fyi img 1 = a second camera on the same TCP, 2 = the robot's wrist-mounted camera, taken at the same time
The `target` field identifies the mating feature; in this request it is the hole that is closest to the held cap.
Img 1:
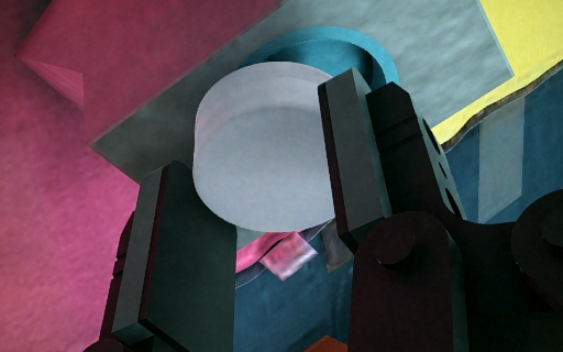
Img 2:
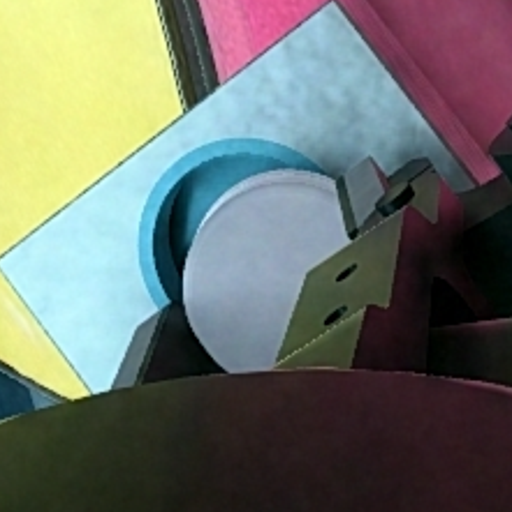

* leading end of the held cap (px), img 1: [277, 126]
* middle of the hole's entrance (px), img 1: [310, 109]
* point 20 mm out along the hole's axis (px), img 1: [338, 172]
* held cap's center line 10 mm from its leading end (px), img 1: [278, 162]
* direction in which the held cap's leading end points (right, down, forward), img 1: [-0.04, -0.73, 0.69]
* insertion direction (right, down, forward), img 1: [-0.23, -0.67, 0.70]
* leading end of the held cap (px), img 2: [288, 266]
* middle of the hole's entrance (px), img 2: [246, 250]
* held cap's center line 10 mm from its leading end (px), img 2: [287, 280]
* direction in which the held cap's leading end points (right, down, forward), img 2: [-0.03, 0.00, 1.00]
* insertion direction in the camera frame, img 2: [0.16, -0.07, 0.98]
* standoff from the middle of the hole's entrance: 6 mm
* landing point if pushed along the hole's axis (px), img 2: [295, 256]
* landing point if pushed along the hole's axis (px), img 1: [270, 109]

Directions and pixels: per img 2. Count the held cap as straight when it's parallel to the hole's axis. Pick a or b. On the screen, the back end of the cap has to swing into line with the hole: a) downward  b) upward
a

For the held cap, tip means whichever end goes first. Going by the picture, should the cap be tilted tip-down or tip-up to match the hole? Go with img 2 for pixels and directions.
tip-up

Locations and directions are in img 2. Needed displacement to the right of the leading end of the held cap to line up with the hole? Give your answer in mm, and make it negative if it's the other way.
-9

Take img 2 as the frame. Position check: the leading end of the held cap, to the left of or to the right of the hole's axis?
right

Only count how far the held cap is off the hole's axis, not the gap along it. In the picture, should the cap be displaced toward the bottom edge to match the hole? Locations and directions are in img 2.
No

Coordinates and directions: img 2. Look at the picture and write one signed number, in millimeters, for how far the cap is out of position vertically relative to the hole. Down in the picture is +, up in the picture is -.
+1 mm

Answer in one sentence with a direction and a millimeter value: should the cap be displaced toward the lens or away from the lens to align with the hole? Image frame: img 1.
It should be displaced 4 mm away from the lens.

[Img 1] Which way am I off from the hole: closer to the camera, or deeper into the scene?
Closer to the camera.
